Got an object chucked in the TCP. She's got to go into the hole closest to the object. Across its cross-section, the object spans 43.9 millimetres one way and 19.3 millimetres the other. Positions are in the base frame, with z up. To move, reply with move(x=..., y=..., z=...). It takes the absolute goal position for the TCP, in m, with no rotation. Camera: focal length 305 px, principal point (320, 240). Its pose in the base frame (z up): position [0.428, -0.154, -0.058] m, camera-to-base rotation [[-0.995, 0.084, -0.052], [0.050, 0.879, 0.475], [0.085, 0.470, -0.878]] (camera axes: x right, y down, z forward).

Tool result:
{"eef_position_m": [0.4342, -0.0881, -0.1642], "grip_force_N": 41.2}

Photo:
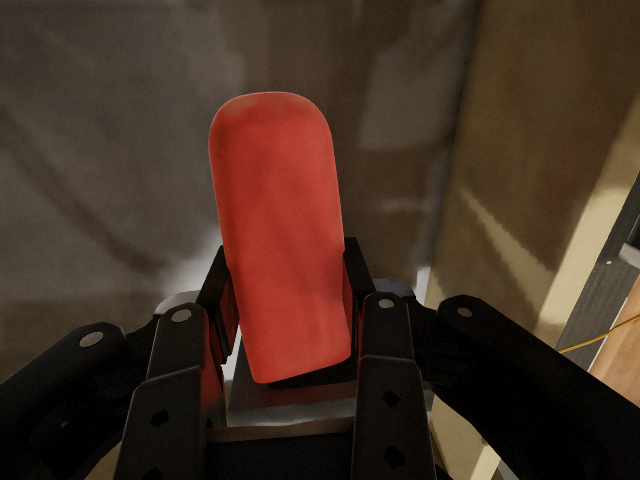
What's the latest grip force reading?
41.2 N

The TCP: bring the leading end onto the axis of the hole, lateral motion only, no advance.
move(x=0.4298, y=-0.0881, z=-0.1639)

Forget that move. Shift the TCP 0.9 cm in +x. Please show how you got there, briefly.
Now at [0.4342, -0.0881, -0.1642]
Move by [0.0090, 0.0000, 0.0000]
x: 0.4342 + 0.0090 = 0.4432
y: -0.0881 + 0.0000 = -0.0881
z: -0.1642 + 0.0000 = -0.1642
=> move(x=0.4432, y=-0.0881, z=-0.1642)
